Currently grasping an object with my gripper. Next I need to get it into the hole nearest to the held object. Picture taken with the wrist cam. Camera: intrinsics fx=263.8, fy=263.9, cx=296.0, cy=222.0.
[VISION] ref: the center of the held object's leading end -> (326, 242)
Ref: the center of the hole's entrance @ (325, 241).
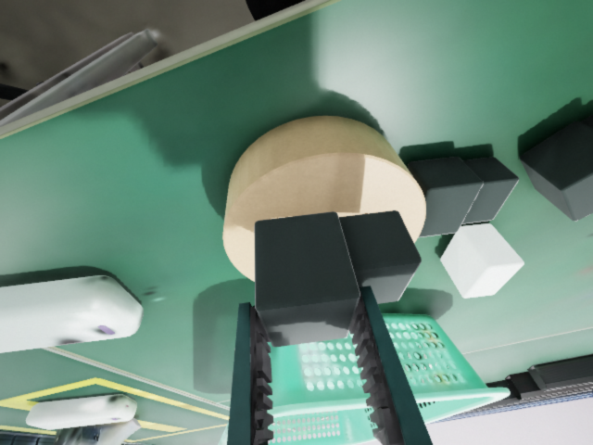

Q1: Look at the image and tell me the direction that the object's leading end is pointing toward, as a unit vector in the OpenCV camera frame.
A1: [-0.11, -0.76, 0.64]
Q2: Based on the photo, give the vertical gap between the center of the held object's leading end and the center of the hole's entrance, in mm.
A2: 24.8
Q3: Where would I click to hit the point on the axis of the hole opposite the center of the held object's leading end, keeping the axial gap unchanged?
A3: (333, 275)
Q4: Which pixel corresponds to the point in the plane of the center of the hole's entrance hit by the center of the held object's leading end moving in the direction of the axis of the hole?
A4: (318, 208)
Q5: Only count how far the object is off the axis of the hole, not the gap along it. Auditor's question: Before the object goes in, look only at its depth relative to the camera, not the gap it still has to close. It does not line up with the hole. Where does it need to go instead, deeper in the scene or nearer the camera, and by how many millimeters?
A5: Deeper in the scene, 29.5 mm
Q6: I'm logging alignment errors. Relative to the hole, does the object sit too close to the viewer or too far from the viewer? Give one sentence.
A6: It sits too close to the viewer.
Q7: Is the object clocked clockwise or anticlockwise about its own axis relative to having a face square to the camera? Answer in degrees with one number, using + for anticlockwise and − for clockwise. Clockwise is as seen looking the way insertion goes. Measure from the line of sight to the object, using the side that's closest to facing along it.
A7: -9
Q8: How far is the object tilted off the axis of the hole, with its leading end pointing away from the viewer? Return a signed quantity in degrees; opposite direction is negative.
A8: -5
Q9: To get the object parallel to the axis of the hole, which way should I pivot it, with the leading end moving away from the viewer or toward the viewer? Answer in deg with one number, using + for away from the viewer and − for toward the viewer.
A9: 5
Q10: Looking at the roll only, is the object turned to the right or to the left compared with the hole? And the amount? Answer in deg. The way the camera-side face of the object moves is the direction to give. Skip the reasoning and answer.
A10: 2 degrees left
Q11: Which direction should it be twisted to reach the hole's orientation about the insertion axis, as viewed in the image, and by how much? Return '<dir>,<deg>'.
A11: clockwise,2
